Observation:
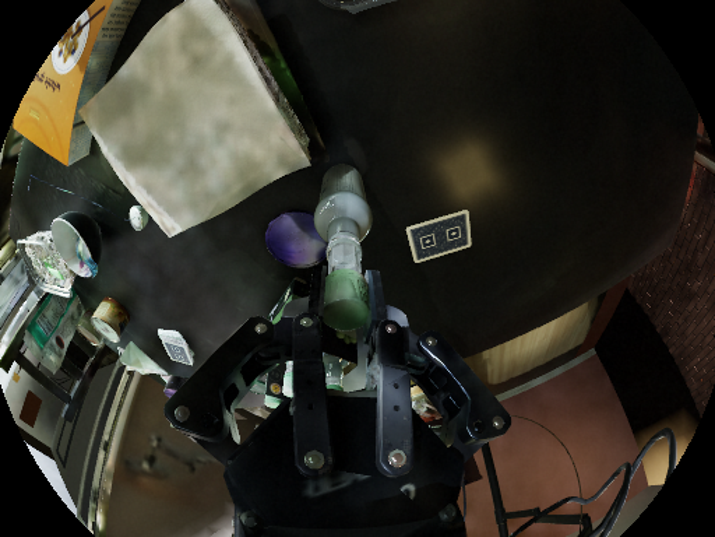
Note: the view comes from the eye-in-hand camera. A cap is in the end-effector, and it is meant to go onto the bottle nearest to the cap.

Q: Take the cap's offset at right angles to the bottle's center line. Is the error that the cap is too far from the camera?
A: No
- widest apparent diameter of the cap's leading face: 44 px
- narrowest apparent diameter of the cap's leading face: 32 px
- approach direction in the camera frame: [-0.06, -0.64, 0.77]
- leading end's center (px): [345, 285]
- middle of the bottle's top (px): [344, 273]
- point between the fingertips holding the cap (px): [344, 280]
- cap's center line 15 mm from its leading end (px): [345, 305]
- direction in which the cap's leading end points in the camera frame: [-0.05, -0.63, 0.78]
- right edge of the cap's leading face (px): [367, 285]
